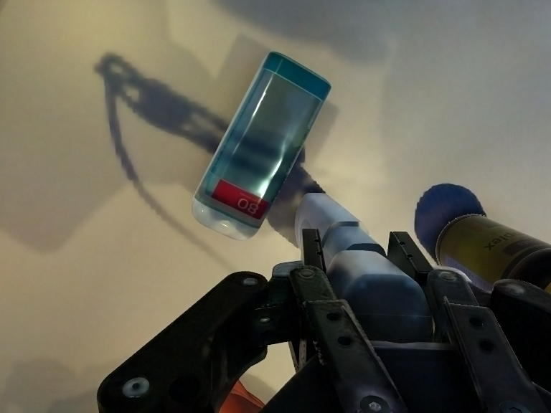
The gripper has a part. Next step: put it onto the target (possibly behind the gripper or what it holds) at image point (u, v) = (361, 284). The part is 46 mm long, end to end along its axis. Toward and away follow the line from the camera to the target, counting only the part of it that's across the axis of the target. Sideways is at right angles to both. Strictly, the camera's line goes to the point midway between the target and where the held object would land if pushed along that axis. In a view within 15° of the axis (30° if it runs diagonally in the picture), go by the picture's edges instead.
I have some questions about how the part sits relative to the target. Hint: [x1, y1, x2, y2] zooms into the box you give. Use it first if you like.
[250, 210, 450, 410]
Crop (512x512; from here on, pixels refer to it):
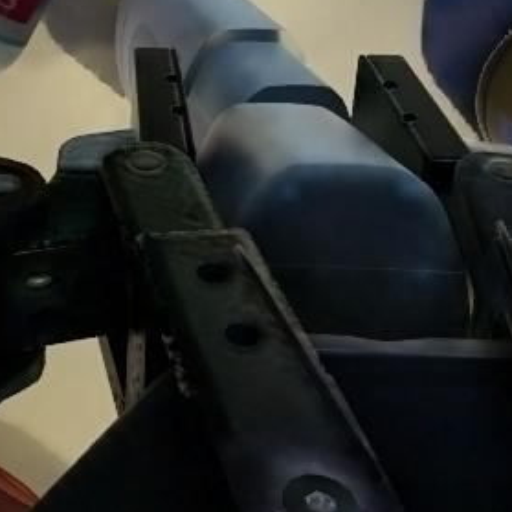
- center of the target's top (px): (286, 189)
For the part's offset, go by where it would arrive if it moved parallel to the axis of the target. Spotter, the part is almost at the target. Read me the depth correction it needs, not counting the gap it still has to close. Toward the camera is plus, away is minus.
-6 mm
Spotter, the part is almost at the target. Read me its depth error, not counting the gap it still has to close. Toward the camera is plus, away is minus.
+6 mm
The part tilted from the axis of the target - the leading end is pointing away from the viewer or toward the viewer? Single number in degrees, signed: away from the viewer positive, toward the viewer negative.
14
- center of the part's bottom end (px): (272, 242)
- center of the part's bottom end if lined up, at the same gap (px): (329, 244)
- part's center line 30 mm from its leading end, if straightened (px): (346, 354)
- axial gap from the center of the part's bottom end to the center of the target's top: 20 mm
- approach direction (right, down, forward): [-0.12, -0.24, 0.96]
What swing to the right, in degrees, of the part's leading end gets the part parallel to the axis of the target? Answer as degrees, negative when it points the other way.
0
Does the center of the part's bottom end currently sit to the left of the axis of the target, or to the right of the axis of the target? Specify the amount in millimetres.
left, 7 mm
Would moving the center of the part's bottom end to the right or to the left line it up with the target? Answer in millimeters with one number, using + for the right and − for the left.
7
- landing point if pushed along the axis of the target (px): (235, 187)
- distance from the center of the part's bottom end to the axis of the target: 10 mm
